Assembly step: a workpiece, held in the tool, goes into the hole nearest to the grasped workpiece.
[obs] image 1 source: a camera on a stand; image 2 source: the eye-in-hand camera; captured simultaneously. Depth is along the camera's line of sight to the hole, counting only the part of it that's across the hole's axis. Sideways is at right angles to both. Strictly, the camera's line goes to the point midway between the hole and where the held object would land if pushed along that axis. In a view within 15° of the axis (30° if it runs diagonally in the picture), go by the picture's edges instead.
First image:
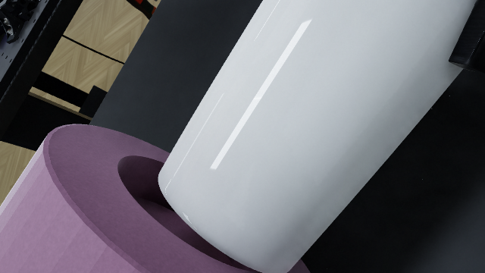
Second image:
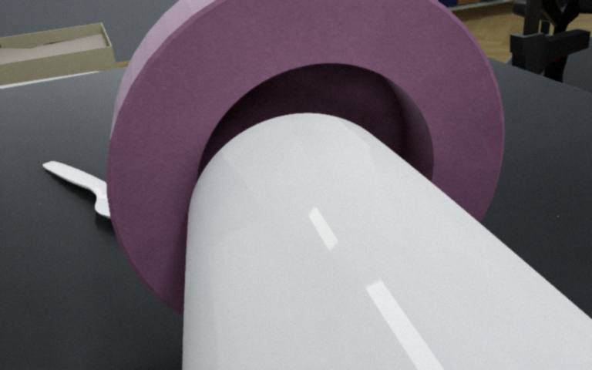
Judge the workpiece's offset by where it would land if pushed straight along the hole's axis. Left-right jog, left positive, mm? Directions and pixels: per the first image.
11.6 mm
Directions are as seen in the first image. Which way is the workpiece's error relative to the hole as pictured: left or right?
Right
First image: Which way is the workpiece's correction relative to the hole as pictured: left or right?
Left
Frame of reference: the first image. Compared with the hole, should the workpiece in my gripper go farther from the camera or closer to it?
It should go closer to the camera.
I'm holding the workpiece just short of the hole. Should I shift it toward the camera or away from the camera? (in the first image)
I should shift it toward the camera.
